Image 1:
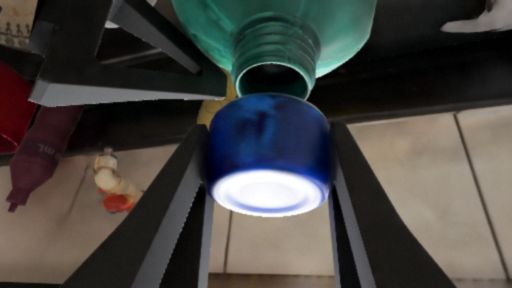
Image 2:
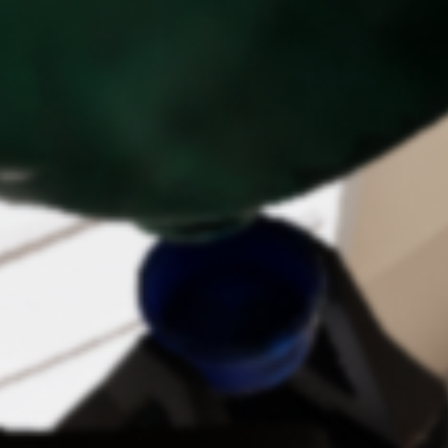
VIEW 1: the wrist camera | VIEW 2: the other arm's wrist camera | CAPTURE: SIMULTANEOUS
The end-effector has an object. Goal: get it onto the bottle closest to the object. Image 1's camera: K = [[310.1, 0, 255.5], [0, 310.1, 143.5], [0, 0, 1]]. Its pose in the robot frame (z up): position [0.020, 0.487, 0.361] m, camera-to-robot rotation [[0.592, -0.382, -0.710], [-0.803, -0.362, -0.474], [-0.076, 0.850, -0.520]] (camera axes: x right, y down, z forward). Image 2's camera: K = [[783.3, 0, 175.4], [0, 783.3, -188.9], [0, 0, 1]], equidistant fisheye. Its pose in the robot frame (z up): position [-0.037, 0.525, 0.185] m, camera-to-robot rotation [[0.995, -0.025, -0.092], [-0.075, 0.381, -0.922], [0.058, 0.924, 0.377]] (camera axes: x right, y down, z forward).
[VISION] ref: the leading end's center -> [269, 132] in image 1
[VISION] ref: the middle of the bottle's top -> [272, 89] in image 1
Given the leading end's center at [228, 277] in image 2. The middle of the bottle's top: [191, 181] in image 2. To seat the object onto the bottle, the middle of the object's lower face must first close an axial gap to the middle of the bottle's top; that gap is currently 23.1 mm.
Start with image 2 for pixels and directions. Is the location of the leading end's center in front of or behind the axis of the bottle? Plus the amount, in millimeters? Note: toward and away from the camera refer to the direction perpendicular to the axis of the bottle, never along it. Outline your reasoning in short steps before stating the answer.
Image 2: leading end at [228, 277], bottle at [191, 181]
Image 1: leading end at [269, 132], bottle at [272, 89]
Let g be the gap along the axis, d the offset away from image 2's camera, and s the offset to the right in image 2
s ≈ 5.6 mm
In image 2 it looks 19.0 mm out along the axis: 0.65 g - 0.76 d + 0.02 s = 19.0
In image 1 it looks 12.4 mm out along the axis: 0.75 g + 0.44 d - 0.5 s = 12.4
Solving: g = 23.2 mm, d = -5.0 mm
Final answer: in front, 5.0 mm
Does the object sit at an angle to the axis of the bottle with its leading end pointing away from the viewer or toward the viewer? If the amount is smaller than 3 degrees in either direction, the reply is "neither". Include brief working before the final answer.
Leading end at [228, 277]
20 mm back along its center line: [233, 329]
If it were straight, that would be at [229, 329]
The difference has a component of 0.5 px toward the viewer
At about 4.05 px/mm, that's 0.5 / 4.05 = 0.1 mm
Its tail end leans asin(0.1 / 20) = 0° that way
Final answer: neither
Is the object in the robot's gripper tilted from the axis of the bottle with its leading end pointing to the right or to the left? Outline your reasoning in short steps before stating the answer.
Leading end at [228, 277]
20 mm back along its center line: [233, 329]
If it were straight, that would be at [229, 329]
The difference has a component of 4.1 px to the right
At about 5.03 px/mm, that's 4.1 / 5.03 = 0.8 mm
Its tail end leans asin(0.8 / 20) = 2° that way, so its leading end points to the left
Final answer: left
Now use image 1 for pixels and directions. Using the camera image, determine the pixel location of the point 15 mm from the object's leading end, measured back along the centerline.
[267, 178]
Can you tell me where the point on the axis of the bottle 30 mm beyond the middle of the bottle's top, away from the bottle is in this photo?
[267, 164]
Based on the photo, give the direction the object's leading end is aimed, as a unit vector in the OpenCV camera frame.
[0.05, -0.83, 0.55]
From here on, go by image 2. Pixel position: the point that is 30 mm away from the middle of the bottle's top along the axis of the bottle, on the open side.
[198, 277]
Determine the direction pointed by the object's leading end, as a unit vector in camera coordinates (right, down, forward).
[-0.10, -0.92, -0.37]
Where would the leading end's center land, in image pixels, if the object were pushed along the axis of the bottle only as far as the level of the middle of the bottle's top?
[226, 201]
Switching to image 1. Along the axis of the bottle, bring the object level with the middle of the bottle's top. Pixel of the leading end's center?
[273, 74]
